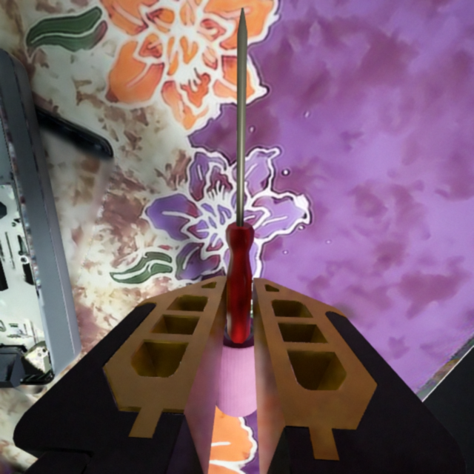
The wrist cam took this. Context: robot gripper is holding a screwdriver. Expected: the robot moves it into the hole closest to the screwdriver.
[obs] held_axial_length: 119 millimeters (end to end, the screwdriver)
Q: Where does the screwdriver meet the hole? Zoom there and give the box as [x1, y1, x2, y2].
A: [170, 250, 320, 400]
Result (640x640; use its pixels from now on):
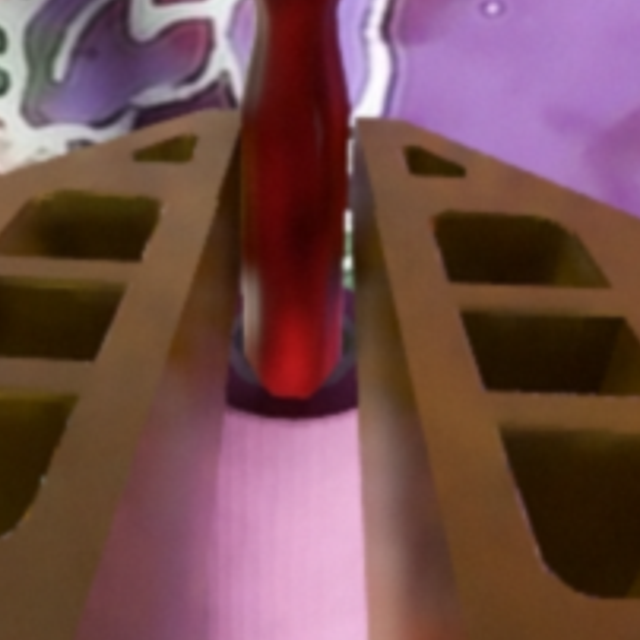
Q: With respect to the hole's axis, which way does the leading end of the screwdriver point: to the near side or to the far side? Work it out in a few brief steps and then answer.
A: Leading end at [292, 372]
30 mm back along its center line: [294, 155]
If it were straight, that would be at [296, 126]
The difference has a component of 23.5 px to the near side
At about 4.06 px/mm, that's 23.5 / 4.06 = 5.8 mm
Its tail end leans asin(5.8 / 30) = 11° that way, so its leading end points to the far side
So: Far side
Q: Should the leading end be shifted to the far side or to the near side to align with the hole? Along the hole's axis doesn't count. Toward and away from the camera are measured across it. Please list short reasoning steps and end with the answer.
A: Leading end at [292, 372], hole at [292, 340]
Gap along the axis ≈ 2.6 mm
Pushed straight in, it lands at [291, 393]
Its miss has a component of 52.8 px to the near side
Scale that way ≈ 5.58 px/mm
Offset = 52.8 / 5.58 = 9.5 mm
So: Far side
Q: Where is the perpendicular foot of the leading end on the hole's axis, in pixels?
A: [292, 321]
